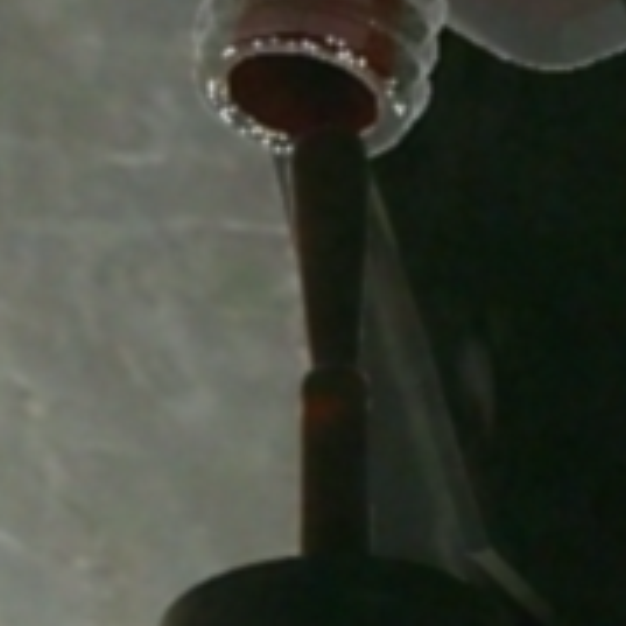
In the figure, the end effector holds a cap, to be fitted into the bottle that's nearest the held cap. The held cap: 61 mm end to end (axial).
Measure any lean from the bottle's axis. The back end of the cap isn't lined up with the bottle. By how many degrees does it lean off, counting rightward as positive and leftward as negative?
+12°

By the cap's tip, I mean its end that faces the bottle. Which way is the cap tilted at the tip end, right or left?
Left

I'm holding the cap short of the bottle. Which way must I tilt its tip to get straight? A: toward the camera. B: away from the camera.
A

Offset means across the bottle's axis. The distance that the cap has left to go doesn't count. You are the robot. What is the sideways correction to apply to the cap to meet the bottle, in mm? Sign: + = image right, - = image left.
-1.8 mm

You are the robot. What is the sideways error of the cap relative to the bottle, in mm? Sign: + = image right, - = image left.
+1.8 mm
